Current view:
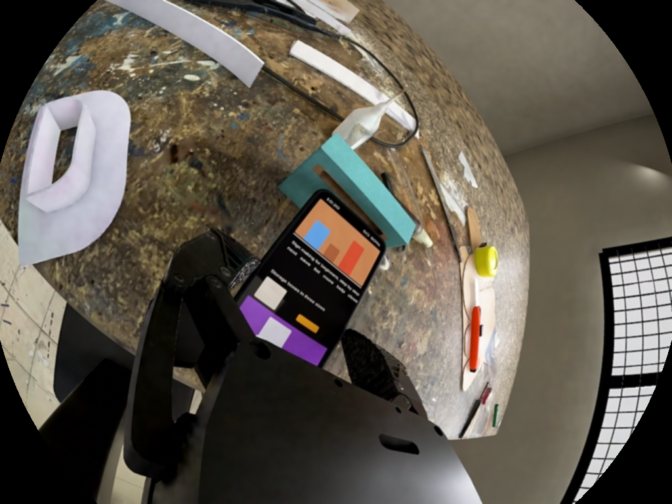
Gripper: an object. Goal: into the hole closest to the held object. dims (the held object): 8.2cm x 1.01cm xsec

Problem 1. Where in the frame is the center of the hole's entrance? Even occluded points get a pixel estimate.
(352, 205)
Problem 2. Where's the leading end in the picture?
(355, 216)
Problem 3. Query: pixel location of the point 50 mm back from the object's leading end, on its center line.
(327, 261)
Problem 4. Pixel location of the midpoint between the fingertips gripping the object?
(305, 286)
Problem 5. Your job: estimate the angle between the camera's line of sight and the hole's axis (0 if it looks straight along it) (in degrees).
52 degrees
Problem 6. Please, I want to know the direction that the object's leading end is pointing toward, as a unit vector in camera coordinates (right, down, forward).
[0.48, -0.76, 0.44]
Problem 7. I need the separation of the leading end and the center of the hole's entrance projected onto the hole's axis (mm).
10 mm
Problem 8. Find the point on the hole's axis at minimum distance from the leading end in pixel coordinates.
(347, 212)
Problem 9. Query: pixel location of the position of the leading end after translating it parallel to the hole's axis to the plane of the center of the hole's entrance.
(360, 208)
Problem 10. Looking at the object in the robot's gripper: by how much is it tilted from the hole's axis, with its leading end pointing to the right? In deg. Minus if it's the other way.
0
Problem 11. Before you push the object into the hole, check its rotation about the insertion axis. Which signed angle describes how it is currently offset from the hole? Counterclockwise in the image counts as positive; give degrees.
+8°
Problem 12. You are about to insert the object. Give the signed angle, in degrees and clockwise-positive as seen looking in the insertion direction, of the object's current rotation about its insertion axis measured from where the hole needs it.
-8°
